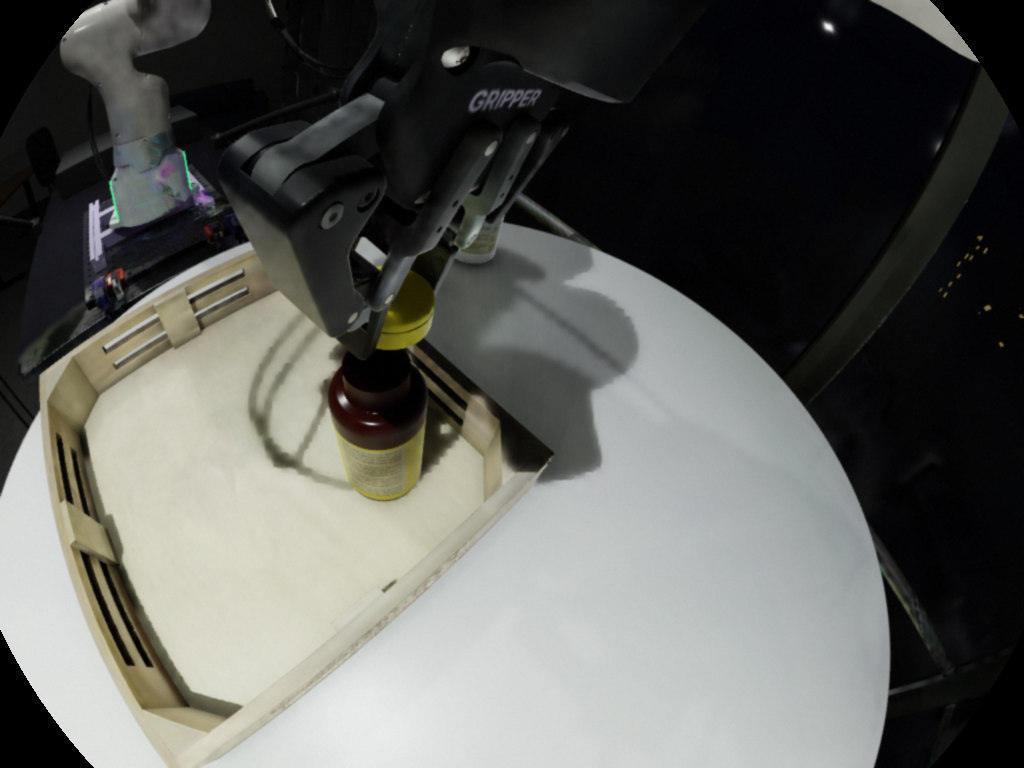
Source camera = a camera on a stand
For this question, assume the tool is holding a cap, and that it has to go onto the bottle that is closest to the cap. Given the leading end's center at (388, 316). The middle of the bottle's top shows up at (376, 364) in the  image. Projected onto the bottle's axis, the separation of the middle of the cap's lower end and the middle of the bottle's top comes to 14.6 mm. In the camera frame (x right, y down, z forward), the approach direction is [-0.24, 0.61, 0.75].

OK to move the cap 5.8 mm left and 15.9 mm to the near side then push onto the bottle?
Not yet. Swing the cap's tail end 4 deg left and 3 deg to the far side, pivoting on its leading end. Then make that move, and guide it straight on.
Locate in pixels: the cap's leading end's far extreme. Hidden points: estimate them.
(388, 287)
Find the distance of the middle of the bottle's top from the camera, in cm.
18.0 cm
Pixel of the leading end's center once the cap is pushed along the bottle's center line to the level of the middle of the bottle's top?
(388, 338)
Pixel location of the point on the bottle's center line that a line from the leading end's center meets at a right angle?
(375, 341)
